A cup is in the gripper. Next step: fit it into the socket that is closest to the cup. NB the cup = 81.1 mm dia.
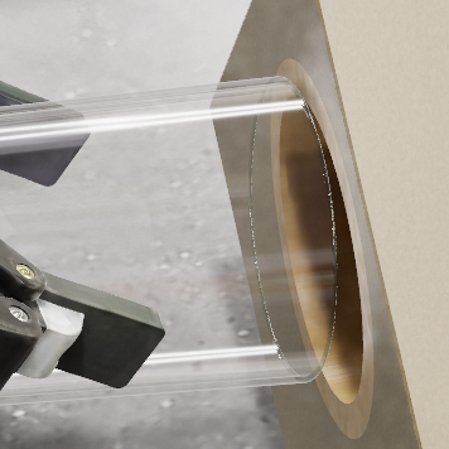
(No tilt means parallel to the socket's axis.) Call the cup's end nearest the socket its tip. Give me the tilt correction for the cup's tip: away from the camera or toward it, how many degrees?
Toward the camera, 4°
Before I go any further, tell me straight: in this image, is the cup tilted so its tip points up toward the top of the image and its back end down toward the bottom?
No
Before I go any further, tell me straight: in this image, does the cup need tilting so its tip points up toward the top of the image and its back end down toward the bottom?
Yes
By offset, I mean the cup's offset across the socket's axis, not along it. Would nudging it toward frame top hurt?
Yes
